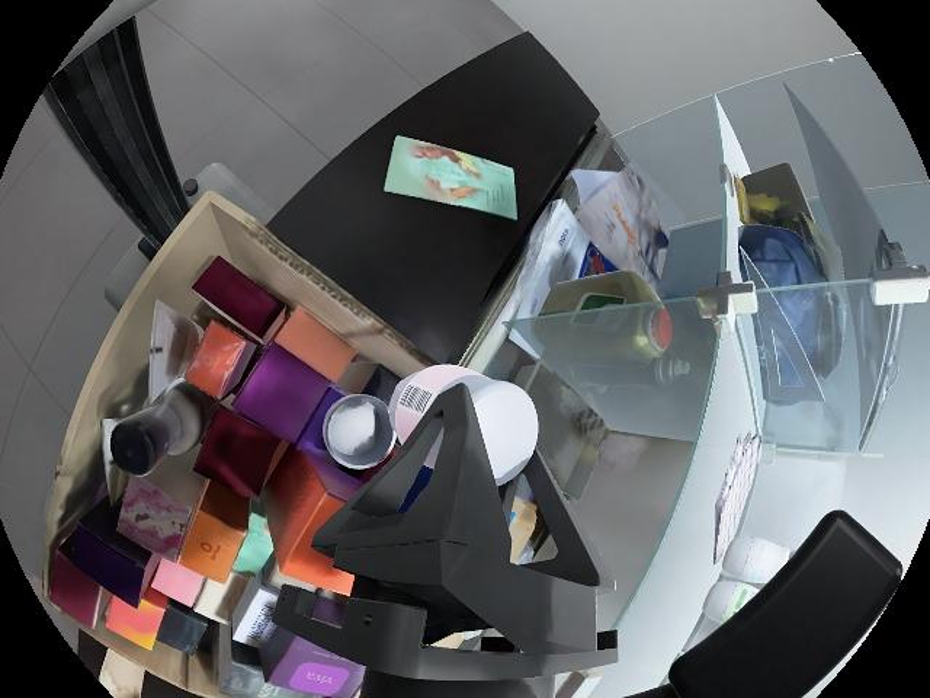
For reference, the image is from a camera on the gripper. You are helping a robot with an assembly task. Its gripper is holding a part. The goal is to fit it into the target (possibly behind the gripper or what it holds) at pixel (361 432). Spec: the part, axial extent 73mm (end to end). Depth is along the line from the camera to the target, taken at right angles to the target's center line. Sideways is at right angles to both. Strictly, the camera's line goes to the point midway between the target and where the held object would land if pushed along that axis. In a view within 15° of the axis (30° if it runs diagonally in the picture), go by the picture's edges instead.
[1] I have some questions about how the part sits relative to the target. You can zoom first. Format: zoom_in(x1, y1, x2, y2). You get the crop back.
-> zoom_in(270, 260, 550, 540)
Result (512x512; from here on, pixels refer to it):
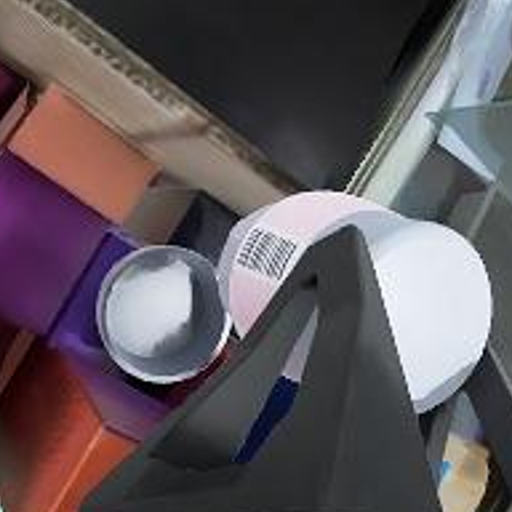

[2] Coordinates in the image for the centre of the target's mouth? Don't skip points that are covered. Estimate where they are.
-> (167,315)

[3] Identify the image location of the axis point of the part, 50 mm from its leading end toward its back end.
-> (367,304)

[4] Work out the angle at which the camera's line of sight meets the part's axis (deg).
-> 27 deg

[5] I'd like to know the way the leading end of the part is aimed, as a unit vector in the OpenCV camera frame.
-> [-0.52, -0.02, 0.85]

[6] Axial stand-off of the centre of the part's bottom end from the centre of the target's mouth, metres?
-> Hard to tell at this size: roughly 0.041 to 0.066 m. A closer look would settle it.

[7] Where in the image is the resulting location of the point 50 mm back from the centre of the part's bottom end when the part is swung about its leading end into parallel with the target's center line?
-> (370,296)

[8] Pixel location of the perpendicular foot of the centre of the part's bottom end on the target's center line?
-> (209,347)

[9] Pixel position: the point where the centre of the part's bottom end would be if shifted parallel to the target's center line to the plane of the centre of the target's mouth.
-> (229,255)

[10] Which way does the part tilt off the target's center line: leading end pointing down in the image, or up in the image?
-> up

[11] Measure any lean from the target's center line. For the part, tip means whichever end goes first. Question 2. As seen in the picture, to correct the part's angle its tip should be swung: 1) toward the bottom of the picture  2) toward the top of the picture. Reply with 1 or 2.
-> 1

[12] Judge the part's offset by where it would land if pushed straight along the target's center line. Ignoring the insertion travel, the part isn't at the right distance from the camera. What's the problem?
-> It's too far from the camera.

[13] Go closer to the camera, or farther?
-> Closer.
